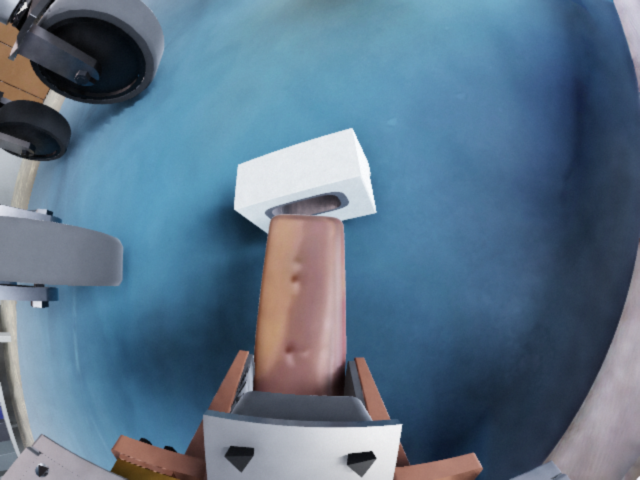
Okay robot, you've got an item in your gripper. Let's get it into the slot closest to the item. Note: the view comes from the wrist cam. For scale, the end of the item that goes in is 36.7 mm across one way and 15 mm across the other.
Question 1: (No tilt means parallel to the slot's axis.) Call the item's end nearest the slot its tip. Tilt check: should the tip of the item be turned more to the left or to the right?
left

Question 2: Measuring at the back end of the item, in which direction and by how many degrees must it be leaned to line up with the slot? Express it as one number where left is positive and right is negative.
-7°

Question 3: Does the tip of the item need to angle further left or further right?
Further left

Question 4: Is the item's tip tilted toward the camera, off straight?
Yes.

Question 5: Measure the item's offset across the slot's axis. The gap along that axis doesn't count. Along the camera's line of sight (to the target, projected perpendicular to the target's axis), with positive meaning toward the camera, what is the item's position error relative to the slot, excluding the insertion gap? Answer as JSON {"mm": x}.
{"mm": 11.2}

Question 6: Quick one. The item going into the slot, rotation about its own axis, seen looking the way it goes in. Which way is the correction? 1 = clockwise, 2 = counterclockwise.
2
